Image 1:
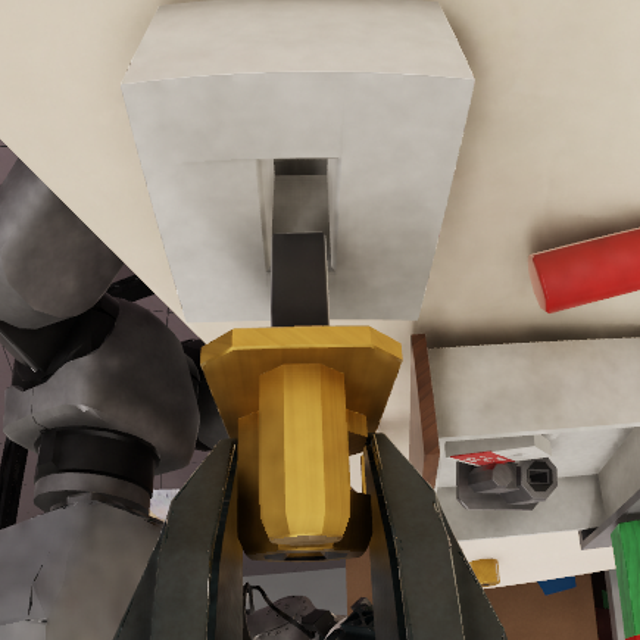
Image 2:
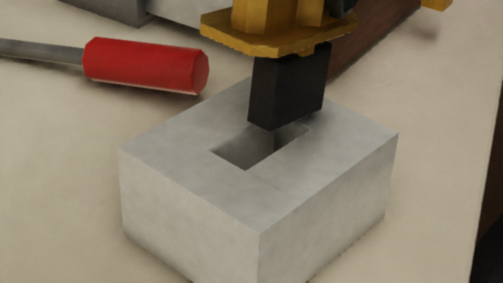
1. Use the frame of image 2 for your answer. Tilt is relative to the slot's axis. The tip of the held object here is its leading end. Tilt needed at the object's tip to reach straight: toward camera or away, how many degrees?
Away, 6.1°
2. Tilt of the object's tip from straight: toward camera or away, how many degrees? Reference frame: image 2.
Toward, 6.1°
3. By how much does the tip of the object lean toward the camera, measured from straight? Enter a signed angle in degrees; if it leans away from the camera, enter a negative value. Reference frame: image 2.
6.1°
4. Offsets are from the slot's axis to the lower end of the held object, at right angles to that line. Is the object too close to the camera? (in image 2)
No.
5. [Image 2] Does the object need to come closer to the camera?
Yes.
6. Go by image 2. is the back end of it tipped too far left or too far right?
right
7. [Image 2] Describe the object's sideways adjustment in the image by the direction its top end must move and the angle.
Left, 3.6°
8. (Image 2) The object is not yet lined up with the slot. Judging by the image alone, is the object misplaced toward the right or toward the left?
Toward the right
